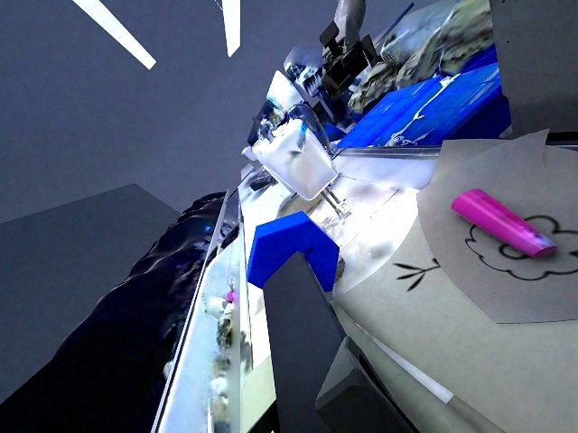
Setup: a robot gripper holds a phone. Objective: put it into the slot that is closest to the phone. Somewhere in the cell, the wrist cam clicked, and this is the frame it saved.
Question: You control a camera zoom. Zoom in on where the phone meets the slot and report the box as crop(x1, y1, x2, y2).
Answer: crop(140, 123, 450, 433)
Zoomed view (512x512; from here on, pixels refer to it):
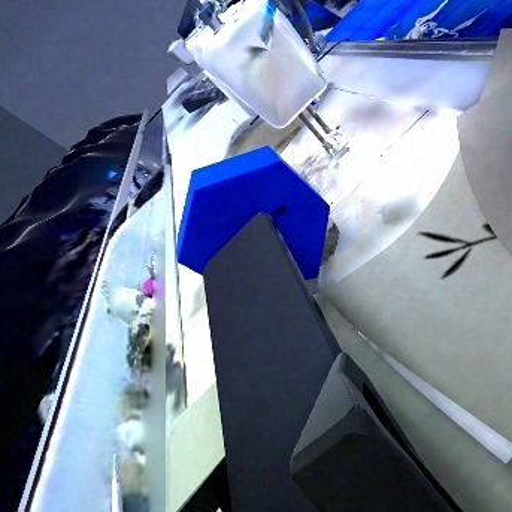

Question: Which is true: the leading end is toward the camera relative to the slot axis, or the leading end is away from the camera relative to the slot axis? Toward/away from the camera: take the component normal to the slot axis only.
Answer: Toward

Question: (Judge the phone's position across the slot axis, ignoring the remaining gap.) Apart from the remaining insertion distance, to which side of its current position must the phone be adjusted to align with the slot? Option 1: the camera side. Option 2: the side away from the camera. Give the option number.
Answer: 2

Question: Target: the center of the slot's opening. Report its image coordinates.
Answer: (256, 234)

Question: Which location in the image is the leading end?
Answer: (234, 239)

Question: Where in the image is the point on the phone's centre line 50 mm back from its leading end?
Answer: (248, 289)

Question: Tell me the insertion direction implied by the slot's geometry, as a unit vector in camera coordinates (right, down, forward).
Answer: [-0.22, -0.38, 0.90]

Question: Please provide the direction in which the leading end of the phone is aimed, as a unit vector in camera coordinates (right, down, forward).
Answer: [-0.23, -0.40, 0.89]

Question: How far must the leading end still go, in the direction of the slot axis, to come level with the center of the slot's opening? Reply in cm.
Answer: 1.9 cm

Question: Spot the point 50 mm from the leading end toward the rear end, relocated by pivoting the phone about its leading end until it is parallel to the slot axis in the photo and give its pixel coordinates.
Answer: (248, 288)

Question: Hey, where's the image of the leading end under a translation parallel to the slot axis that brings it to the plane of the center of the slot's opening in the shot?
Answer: (230, 226)
